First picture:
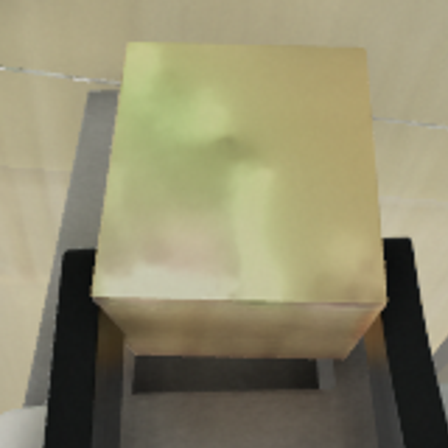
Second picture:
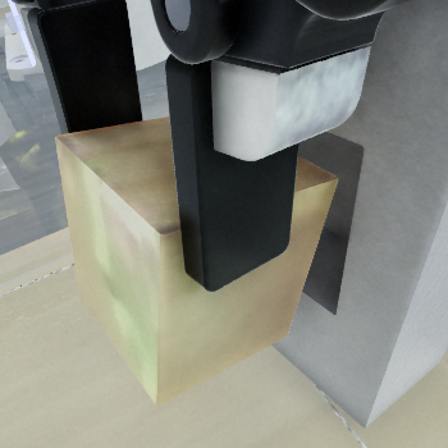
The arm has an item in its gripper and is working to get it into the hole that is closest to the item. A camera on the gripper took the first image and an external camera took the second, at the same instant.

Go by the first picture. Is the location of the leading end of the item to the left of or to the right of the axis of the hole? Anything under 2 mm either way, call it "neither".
Right
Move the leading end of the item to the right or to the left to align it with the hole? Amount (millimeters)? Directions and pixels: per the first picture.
Left, 4.8 mm
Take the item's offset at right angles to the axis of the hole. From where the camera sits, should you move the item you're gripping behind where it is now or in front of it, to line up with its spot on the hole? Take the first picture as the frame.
In front
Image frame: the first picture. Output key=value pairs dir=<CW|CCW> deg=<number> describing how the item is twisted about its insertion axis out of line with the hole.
dir=CW deg=3
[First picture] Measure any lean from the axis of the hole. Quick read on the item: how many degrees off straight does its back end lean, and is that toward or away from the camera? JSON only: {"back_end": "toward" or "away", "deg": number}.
{"back_end": "toward", "deg": 13}
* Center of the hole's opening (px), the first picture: [223, 284]
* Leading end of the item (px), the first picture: [242, 248]
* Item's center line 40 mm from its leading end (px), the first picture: [243, 173]
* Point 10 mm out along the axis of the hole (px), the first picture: [222, 261]
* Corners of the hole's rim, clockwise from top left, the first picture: [132, 199], [313, 196], [336, 388], [109, 394]
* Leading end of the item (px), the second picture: [250, 225]
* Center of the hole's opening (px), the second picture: [277, 206]
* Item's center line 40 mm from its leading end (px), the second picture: [129, 268]
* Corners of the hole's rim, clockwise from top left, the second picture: [214, 87], [364, 146], [335, 316], [229, 238]
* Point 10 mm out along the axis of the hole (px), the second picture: [250, 222]
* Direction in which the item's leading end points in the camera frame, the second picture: [0.82, -0.34, 0.46]
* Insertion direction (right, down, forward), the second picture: [0.81, -0.50, 0.30]
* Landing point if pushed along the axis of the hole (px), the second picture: [266, 216]
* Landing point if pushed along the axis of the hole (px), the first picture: [242, 262]
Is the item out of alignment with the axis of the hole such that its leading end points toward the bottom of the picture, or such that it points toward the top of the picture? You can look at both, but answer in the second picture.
Down
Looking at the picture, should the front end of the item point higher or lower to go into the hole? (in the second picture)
higher
